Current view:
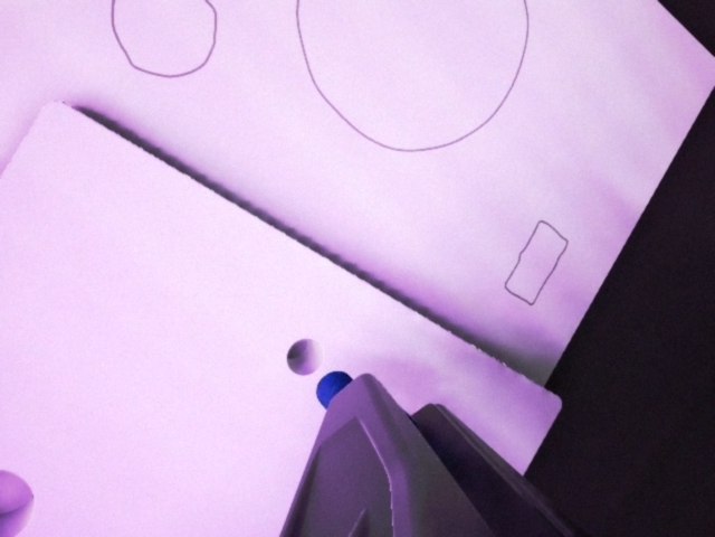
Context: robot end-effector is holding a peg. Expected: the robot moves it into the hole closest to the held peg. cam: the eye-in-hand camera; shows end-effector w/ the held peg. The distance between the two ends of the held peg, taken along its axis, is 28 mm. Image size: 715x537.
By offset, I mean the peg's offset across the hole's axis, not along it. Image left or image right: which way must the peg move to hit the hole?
Image right
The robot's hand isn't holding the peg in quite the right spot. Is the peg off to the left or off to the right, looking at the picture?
It's off to the left.
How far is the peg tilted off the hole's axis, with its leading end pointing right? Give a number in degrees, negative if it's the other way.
0
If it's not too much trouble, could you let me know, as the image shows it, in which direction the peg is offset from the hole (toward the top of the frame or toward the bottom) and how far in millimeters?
Toward the top of the frame, 1.3 mm
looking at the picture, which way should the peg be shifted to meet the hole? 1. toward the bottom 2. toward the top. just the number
1
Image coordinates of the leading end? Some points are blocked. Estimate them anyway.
[334, 388]
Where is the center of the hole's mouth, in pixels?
[305, 357]
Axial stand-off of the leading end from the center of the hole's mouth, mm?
26.3 mm
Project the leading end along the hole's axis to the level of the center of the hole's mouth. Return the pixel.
[299, 352]
